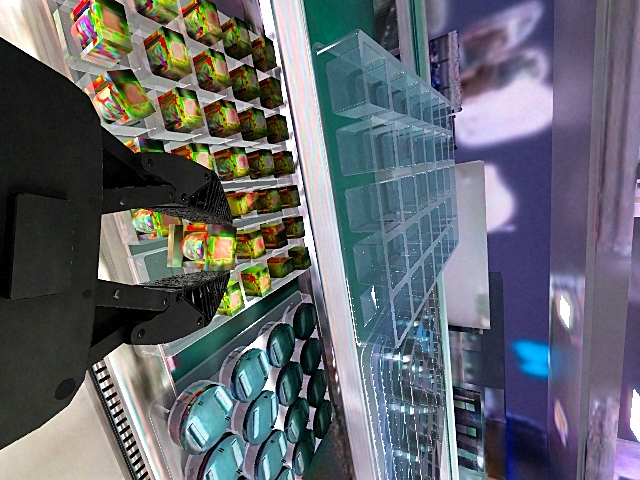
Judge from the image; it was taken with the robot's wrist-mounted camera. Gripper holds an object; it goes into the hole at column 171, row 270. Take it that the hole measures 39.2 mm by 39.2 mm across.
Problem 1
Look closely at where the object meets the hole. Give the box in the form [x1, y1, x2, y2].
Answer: [90, 190, 290, 390]
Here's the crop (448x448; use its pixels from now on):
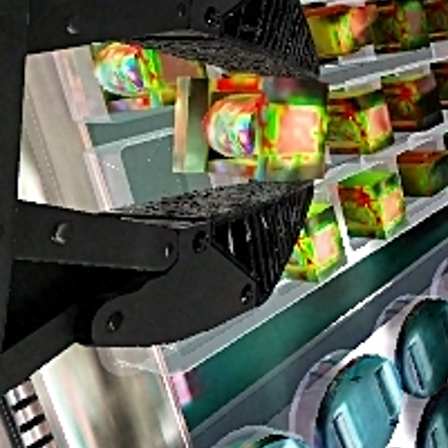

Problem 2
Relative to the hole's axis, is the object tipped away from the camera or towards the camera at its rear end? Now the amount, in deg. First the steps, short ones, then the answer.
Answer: Leading end at [219, 125]
50 mm back along its center line: [296, 129]
If it were straight, that would be at [312, 120]
The difference has a component of 15.6 px towards the camera
At about 2.52 px/mm, that's 15.6 / 2.52 = 6.2 mm
Its rear end leans asin(6.2 / 50) = 7° that way, so its leading end points away from the camera
Answer: towards, 7°

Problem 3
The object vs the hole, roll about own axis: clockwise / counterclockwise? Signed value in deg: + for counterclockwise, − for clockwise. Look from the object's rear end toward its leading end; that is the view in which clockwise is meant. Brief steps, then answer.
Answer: Across its leading end, its midline runs from [217, 160] to [221, 90]
Matched to the hole, that would run from [227, 158] to [211, 90]
So it's rolled about 16° clockwise
Answer: -16

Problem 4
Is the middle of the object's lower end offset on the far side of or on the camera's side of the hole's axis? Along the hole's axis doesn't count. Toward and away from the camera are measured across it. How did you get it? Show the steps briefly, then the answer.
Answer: Leading end at [219, 125], hole at [183, 180]
Gap along the axis ≈ 36.2 mm
Pushed straight in, it lands at [164, 127]
Its miss has a component of 20.2 px towards the camera
Scale that way ≈ 2.48 px/mm
Offset = 20.2 / 2.48 = 8.1 mm
Answer: camera's side

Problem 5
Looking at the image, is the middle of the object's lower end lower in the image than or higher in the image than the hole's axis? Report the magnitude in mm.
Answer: higher, 21.3 mm

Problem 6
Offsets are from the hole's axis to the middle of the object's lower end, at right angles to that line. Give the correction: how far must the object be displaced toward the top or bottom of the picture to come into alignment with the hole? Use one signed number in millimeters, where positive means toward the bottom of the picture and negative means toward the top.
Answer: +21.3 mm

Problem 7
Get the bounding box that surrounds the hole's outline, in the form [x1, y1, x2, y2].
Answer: [117, 120, 238, 247]

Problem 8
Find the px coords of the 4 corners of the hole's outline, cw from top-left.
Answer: [117, 147], [216, 120], [238, 207], [146, 247]

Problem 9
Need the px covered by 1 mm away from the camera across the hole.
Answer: 2.4

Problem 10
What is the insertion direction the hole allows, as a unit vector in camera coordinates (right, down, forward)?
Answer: [-0.87, 0.04, 0.50]

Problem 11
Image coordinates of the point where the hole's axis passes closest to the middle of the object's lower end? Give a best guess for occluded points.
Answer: [238, 181]
